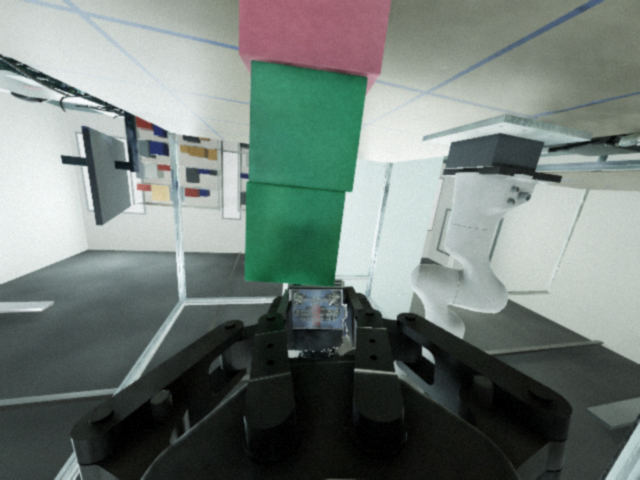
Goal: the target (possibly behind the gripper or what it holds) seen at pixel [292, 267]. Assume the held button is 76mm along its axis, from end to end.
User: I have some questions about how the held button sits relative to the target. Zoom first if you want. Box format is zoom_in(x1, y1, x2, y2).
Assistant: zoom_in(200, 180, 450, 430)
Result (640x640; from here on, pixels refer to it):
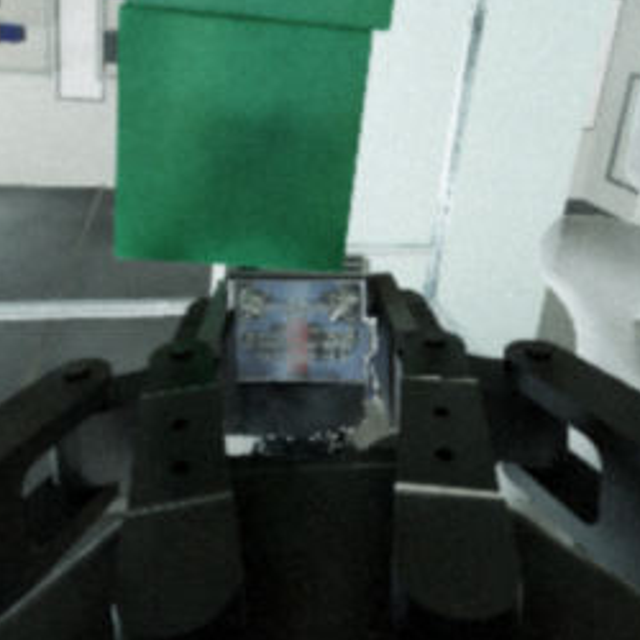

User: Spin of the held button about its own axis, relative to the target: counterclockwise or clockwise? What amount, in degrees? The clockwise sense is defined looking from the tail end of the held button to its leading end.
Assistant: 10.3 degrees counterclockwise

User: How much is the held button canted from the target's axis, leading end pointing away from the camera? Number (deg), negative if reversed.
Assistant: +14.0

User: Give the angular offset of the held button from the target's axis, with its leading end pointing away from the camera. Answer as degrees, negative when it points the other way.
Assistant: +14.0

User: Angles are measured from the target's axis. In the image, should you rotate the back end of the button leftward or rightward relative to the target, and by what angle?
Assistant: Leftward, 6.5°

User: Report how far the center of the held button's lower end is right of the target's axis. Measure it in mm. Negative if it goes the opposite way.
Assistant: +17

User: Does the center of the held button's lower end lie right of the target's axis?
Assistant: Yes

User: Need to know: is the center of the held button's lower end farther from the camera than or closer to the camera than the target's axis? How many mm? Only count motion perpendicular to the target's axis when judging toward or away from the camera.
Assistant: 1 mm closer

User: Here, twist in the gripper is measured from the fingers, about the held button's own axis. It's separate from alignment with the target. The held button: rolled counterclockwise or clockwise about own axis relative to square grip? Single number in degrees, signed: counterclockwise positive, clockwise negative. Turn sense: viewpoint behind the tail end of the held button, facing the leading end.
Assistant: +7.1
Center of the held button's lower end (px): (301, 264)
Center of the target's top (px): (237, 222)
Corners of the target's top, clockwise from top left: (158, 184), (323, 197), (344, 274), (111, 259)
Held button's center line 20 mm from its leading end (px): (303, 343)
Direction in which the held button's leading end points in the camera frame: [-0.02, -1.00, -0.01]
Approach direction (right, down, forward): [0.10, -0.96, -0.25]
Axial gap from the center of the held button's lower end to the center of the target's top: 9 mm
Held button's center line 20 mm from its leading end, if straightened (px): (294, 334)
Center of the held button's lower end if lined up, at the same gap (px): (234, 257)
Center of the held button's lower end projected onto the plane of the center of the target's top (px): (305, 229)
